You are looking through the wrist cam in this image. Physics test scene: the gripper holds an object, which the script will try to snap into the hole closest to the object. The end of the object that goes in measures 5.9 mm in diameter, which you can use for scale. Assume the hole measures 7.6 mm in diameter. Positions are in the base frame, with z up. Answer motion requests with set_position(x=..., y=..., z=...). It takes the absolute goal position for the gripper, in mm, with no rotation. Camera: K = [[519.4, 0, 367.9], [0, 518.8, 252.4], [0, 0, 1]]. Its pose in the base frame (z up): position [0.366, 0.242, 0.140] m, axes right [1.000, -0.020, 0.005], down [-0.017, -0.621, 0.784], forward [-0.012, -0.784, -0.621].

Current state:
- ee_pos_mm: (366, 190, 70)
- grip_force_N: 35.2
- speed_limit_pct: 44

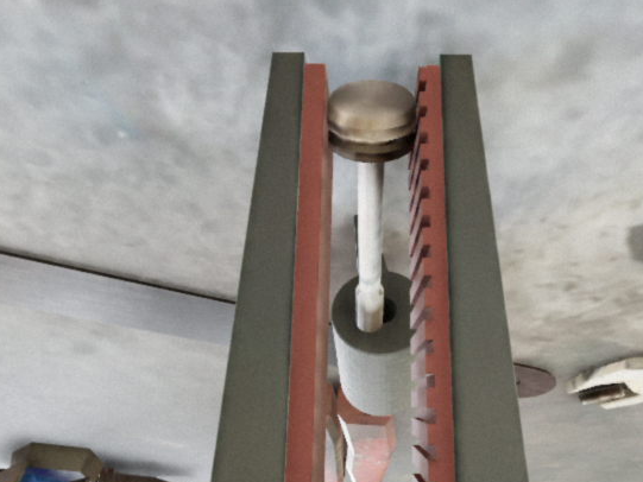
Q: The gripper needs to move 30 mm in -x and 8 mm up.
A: set_position(x=336, y=190, z=78)

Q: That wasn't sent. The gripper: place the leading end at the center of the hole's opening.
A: set_position(x=369, y=188, z=66)
